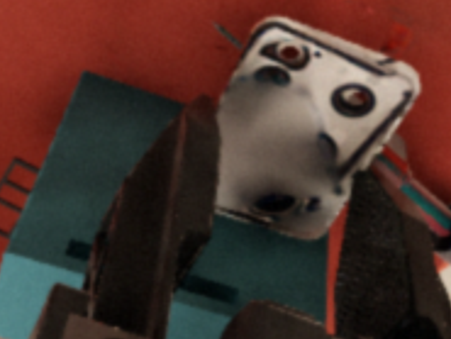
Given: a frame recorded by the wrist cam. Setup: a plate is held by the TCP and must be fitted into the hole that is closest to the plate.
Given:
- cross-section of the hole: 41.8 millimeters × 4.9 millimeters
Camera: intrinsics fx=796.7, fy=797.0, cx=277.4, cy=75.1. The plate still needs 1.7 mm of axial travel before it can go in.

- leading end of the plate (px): [247, 219]
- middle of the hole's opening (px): [154, 272]
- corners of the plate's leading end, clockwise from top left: [182, 195], [311, 234], [310, 243], [180, 203]
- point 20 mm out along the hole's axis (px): [178, 220]
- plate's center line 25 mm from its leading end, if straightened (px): [282, 156]
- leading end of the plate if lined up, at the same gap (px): [156, 268]
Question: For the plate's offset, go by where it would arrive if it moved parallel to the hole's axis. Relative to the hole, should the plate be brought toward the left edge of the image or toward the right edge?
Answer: It should be brought toward the left edge.
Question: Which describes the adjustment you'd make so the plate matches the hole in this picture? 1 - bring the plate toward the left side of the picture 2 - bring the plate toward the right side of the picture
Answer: 1
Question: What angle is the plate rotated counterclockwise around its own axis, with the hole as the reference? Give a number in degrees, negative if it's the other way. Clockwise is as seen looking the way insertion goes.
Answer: 1
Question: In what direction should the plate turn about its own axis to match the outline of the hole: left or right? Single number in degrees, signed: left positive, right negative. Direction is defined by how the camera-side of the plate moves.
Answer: 1
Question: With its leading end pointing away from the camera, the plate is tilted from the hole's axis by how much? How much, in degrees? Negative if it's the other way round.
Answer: 1
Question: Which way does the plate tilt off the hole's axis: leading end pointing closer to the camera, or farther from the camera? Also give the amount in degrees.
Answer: 1° farther
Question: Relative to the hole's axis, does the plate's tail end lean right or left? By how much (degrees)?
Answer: 1° right
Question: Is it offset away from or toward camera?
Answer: Away
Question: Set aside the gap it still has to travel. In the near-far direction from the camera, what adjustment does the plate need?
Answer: Move it nearer the camera.
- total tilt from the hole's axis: 2°
